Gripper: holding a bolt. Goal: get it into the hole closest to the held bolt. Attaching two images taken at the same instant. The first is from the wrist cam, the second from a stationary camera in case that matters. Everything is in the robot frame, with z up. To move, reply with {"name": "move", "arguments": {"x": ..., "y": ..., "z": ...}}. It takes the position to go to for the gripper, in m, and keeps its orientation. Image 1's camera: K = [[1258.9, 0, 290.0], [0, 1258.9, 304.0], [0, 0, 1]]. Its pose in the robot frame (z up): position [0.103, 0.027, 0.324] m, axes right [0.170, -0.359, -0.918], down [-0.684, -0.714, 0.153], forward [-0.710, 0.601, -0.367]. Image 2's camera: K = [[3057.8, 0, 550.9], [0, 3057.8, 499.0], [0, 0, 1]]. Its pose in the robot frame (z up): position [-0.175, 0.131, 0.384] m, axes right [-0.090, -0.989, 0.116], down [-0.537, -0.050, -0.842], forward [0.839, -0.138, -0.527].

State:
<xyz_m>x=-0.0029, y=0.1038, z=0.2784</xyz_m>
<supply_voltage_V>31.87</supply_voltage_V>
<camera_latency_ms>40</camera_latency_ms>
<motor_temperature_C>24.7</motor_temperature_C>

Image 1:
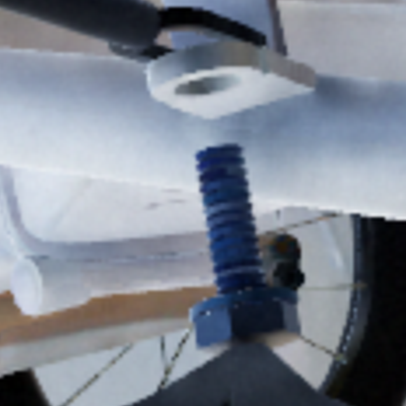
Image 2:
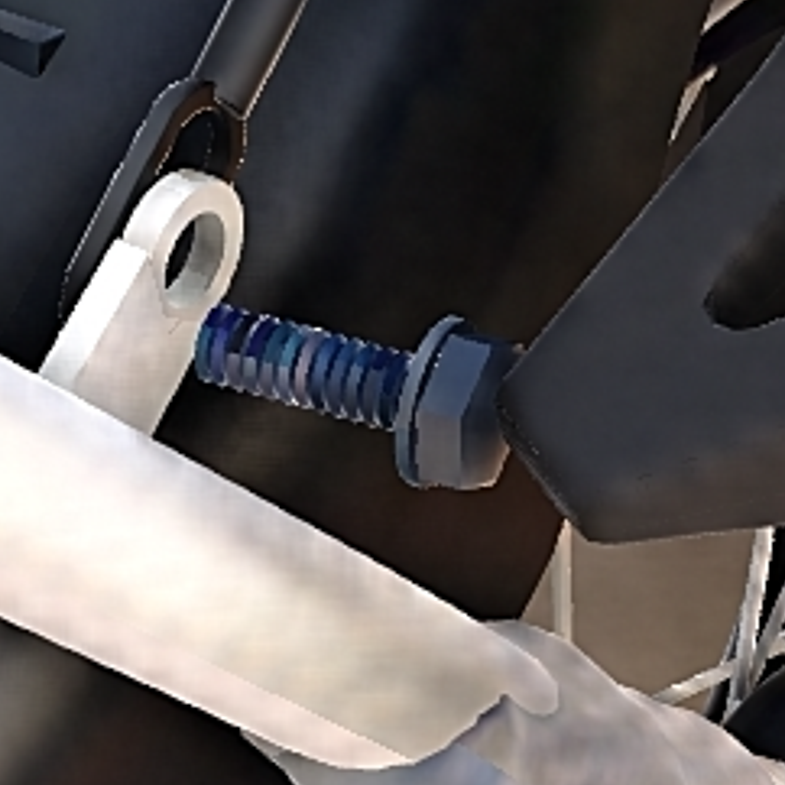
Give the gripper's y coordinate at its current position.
0.1038 m
